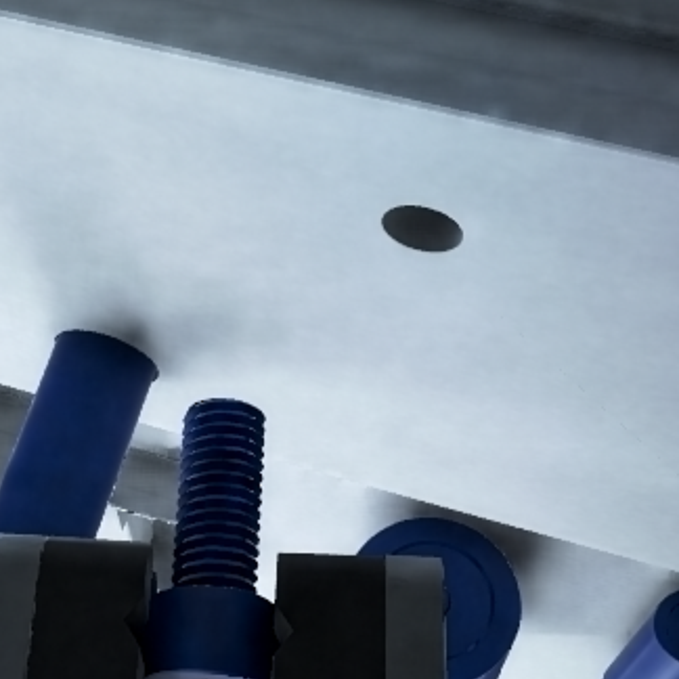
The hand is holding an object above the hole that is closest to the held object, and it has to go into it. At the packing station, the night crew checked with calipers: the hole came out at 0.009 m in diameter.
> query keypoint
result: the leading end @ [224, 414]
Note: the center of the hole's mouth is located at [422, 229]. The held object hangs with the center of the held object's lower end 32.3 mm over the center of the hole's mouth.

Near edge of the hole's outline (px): [430, 209]
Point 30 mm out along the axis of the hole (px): [351, 468]
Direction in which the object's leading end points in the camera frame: [0.09, -0.88, 0.46]
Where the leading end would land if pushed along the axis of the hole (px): [313, 150]
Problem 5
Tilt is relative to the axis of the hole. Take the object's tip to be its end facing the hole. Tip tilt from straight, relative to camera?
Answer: 5° away from the camera.
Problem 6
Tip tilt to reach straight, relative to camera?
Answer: 5° toward the camera.
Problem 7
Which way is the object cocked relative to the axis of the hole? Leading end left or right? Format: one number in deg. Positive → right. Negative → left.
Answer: -14
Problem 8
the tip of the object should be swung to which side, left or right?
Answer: right
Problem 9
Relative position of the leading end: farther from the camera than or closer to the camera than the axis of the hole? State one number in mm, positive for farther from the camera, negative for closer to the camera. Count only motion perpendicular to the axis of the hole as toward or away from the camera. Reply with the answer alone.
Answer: -9.4
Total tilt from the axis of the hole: 15°
